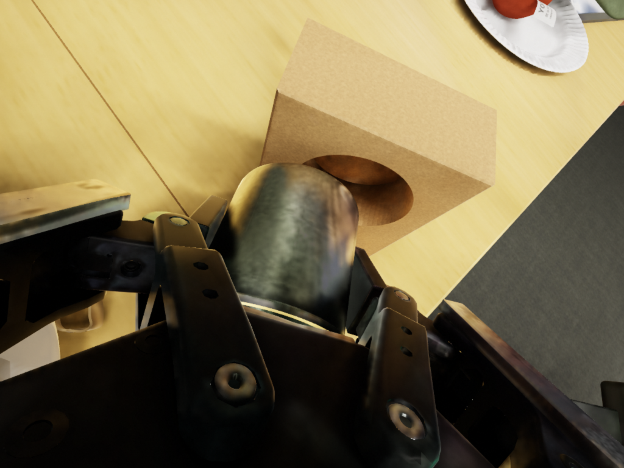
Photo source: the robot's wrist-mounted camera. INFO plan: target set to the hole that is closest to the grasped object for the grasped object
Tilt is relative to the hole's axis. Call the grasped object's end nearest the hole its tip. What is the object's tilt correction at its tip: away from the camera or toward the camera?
The tip needs 9° toward the camera.

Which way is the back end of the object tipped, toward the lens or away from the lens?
Toward the lens

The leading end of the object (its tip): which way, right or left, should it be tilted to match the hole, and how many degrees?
Right, 2°

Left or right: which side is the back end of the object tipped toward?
Right

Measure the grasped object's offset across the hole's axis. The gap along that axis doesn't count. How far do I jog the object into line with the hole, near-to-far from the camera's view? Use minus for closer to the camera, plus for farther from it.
+1.7 mm

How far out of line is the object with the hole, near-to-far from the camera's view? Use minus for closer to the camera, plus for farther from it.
-1.7 mm

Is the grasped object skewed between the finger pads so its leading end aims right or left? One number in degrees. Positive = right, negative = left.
1

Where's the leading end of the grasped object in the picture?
(299, 205)

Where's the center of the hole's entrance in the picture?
(350, 196)

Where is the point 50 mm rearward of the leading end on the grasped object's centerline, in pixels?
(269, 306)

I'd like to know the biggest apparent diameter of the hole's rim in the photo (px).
123 px

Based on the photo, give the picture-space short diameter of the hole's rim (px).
68 px

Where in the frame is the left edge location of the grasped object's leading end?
(240, 190)

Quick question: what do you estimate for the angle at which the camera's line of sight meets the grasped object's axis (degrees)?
53°

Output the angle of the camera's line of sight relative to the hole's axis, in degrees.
58°

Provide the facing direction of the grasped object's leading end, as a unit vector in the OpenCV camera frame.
[0.20, -0.82, 0.53]

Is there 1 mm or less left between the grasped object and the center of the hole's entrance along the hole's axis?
No

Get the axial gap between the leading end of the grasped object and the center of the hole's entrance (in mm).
13.4 mm

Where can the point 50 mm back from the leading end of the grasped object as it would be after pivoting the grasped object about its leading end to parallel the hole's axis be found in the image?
(265, 309)

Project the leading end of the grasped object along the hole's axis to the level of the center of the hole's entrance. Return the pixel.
(306, 181)
